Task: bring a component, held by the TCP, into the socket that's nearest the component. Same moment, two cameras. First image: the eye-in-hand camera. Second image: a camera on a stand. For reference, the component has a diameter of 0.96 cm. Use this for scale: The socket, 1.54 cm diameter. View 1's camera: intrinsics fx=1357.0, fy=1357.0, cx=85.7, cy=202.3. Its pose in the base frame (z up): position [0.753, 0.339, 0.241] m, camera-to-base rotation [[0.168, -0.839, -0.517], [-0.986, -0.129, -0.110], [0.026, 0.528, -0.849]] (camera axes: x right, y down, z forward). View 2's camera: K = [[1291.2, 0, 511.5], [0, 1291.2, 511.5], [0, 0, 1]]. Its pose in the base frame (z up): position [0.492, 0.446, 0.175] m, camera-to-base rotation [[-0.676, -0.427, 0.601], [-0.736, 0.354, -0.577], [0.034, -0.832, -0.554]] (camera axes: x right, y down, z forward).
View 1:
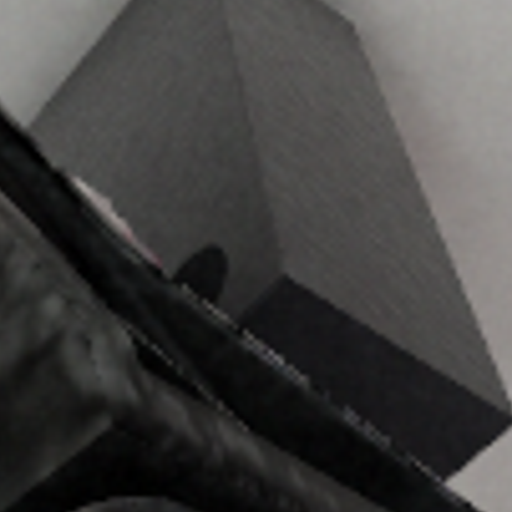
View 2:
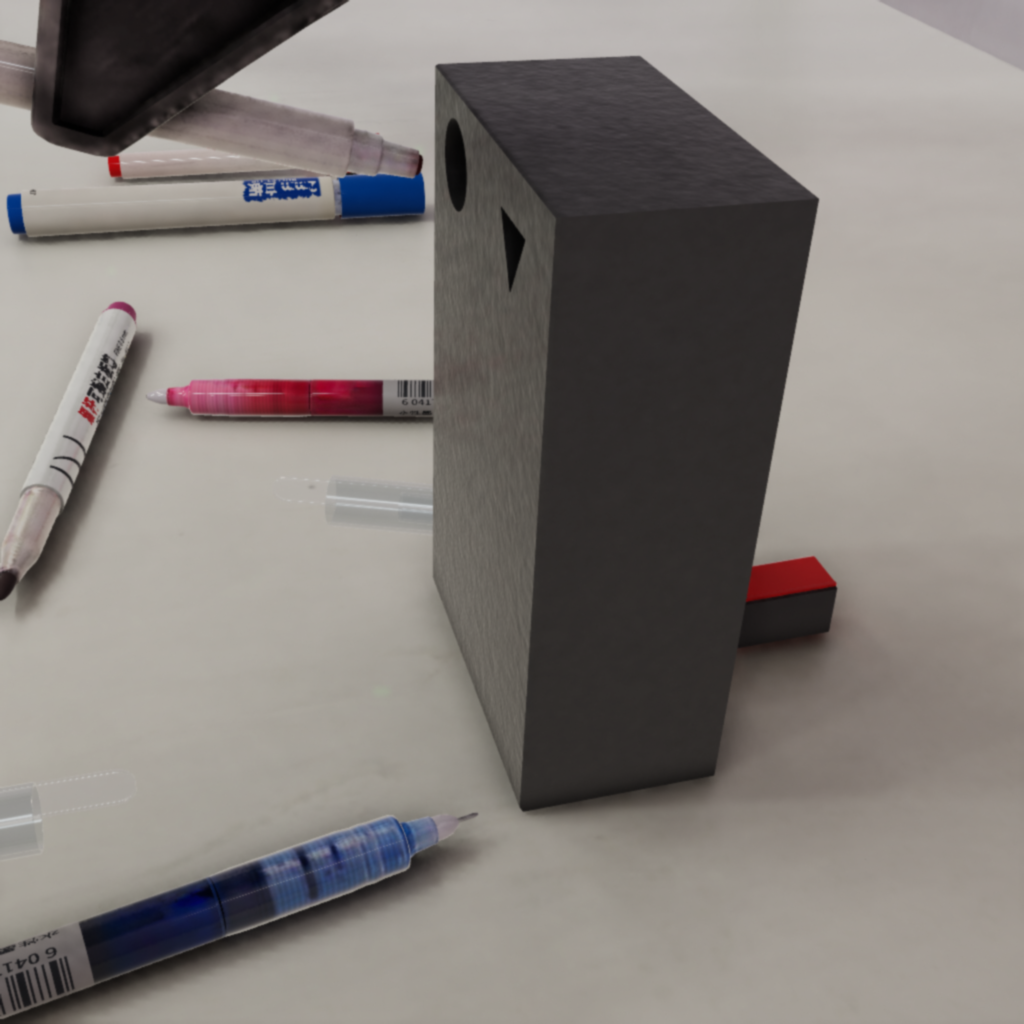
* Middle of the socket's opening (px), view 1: [187, 298]
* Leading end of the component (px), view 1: [154, 274]
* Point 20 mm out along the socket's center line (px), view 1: [59, 221]
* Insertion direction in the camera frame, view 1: [0.81, 0.49, 0.33]
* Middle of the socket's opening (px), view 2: [455, 165]
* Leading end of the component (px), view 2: [421, 165]
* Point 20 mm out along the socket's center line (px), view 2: [338, 172]
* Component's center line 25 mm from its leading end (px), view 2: [274, 132]
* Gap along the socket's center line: 5.8 mm
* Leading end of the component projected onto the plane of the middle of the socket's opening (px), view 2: [454, 163]
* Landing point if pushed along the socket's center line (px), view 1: [190, 296]
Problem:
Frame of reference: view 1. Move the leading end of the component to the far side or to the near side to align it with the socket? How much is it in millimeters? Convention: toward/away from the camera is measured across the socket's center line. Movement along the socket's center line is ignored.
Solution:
0.4 mm to the far side
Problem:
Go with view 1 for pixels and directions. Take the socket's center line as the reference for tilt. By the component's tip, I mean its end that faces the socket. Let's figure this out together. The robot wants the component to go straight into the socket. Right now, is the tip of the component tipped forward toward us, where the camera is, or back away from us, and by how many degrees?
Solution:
Back away from us, 16 degrees.
